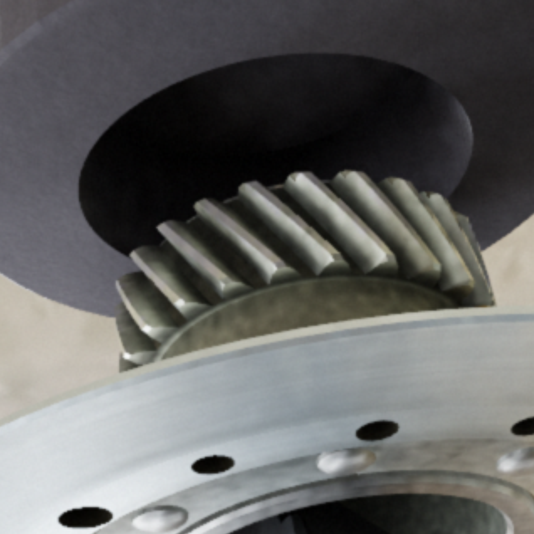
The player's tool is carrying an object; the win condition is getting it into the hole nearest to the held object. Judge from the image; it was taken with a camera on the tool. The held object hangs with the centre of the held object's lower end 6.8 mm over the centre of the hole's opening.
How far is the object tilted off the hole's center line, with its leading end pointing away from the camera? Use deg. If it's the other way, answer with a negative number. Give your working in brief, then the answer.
If it were straight, the object would be seen about 63° from end-on
It's seen about 56° from end-on
Its rear end leans 63 - 56 = 7° nearer to the camera, so its leading end points further from the camera
So: 7
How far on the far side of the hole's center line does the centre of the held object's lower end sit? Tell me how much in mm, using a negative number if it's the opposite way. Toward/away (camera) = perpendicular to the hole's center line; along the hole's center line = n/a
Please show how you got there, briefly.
Leading end at (296, 276), hole at (278, 182)
Gap along the axis ≈ 6.8 mm
Pushed straight in, it lands at (288, 232)
Its miss has a component of 50.6 px further from the camera
Scale that way ≈ 4.03 px/mm
Offset = 50.6 / 4.03 = 12.6 mm
So: 12.6
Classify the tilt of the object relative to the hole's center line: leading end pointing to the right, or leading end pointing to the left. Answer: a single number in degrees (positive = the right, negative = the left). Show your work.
Leading end at (296, 276)
30 mm back along its center line: (333, 487)
If it were straight, that would be at (335, 496)
The difference has a component of 0.2 px to the left
At about 8.49 px/mm, that's 0.2 / 8.49 = 0.0 mm
Its rear end leans asin(0.0 / 30) = 0° that way
So: 0
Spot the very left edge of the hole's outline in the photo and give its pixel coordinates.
(84, 217)
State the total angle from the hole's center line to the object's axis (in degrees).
6
